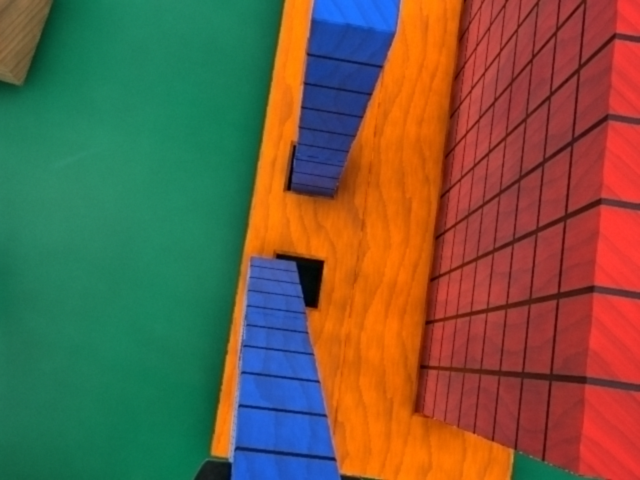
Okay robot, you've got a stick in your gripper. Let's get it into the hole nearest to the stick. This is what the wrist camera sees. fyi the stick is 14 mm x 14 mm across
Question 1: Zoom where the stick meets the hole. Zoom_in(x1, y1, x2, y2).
zoom_in(170, 160, 370, 360)
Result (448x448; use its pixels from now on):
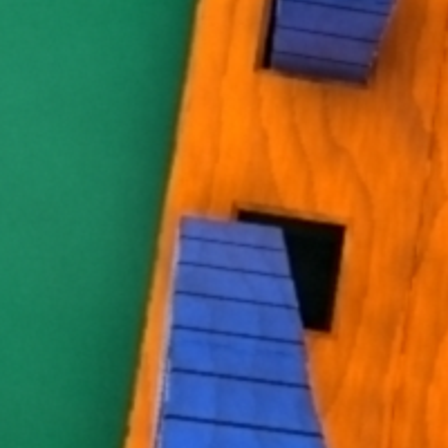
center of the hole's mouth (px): (284, 270)
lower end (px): (224, 270)
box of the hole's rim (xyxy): [218, 203, 350, 336]
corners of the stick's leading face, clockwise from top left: (180, 213), (282, 227), (266, 325), (166, 312)
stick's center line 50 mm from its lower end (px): (228, 382)
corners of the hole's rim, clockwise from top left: (235, 203), (350, 221), (334, 336), (218, 319)
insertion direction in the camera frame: [-0.07, 0.16, 0.99]
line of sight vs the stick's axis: 13.8 degrees
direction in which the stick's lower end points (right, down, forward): [-0.08, -0.18, 0.98]
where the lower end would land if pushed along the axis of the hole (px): (224, 273)
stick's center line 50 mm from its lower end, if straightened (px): (222, 223)
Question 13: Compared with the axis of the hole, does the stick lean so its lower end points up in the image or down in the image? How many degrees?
up, 19.6 degrees
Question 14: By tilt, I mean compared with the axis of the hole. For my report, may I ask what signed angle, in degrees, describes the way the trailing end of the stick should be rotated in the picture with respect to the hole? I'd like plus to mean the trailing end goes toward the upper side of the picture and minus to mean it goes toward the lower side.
+19.6°
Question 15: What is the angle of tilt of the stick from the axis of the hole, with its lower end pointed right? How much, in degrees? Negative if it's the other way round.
-0.9
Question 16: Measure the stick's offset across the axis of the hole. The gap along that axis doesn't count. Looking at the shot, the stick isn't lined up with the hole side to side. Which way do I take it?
Right
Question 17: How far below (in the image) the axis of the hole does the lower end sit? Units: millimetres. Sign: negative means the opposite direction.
0.5
